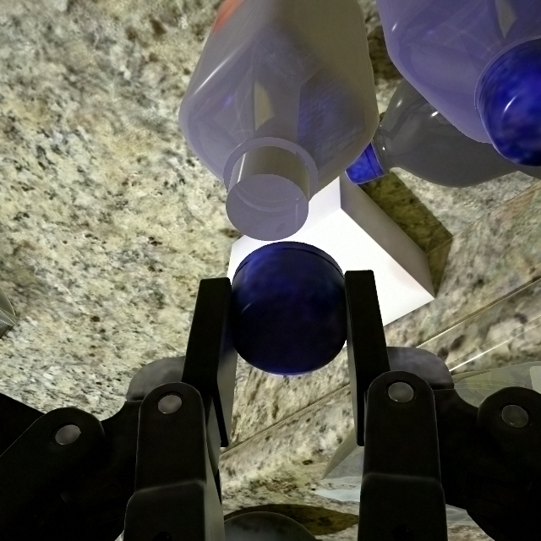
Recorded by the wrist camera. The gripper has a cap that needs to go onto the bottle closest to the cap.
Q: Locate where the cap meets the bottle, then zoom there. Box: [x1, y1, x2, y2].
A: [220, 180, 490, 450]
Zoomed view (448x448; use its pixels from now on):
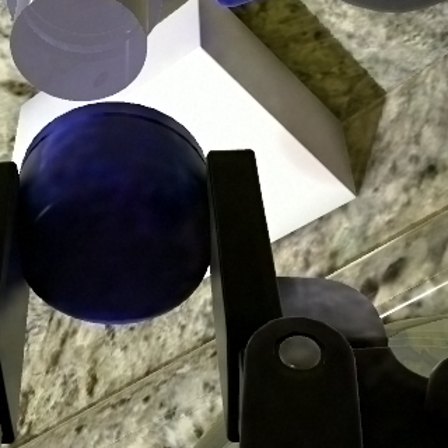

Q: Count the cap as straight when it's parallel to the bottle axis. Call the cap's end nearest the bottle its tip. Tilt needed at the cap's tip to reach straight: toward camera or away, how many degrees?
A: Toward, 9°

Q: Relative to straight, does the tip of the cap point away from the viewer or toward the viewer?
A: away

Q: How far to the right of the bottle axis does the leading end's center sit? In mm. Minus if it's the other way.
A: 8.1

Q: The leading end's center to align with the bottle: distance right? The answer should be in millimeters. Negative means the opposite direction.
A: -8.1

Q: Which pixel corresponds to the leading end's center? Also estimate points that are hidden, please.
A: (114, 182)

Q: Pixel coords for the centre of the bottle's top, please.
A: (78, 48)

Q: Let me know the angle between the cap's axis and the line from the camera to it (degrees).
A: 36

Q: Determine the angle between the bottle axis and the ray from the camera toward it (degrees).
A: 37

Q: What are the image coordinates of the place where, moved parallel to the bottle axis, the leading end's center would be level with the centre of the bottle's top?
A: (121, 50)
